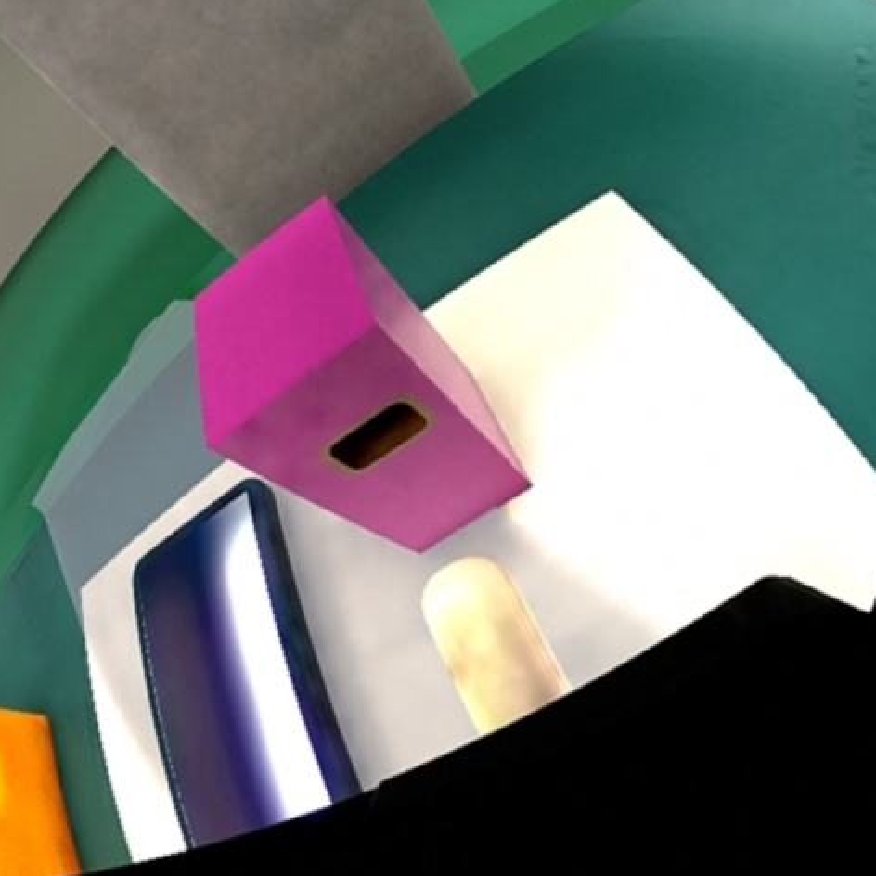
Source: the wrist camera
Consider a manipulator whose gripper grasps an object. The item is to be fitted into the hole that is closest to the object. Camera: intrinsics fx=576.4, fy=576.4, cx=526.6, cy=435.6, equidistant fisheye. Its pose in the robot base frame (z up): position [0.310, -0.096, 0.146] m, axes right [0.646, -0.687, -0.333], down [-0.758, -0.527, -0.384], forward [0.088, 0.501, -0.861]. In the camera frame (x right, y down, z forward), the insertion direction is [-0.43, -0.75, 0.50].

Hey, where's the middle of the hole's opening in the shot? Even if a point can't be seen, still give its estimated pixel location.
(378,437)
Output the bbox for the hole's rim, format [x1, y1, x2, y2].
[323, 397, 431, 473]
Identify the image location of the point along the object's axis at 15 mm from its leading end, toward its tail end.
(489,639)
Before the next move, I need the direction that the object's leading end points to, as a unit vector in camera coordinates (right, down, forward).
[-0.44, -0.74, 0.51]
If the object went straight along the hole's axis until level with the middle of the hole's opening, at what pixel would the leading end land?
(403,446)
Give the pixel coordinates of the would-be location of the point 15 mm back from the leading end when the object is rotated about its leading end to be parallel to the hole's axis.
(488,639)
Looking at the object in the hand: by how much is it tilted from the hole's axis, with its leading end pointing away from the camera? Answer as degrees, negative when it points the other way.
0
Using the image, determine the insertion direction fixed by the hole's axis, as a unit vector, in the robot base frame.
[0.34, 0.94, 0.00]
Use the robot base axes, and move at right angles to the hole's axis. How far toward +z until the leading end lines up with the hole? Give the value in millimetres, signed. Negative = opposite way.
7.2
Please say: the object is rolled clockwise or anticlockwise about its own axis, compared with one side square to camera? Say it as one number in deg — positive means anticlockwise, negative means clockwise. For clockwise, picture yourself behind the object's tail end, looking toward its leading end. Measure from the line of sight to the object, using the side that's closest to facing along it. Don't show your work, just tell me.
13
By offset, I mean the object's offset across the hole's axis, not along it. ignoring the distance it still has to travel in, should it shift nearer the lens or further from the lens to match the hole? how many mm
nearer the lens, 6.1 mm
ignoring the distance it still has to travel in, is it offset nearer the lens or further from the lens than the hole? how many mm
further from the lens, 6.1 mm
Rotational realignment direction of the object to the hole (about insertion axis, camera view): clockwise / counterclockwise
counterclockwise
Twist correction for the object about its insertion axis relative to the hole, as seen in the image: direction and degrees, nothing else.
counterclockwise 5°
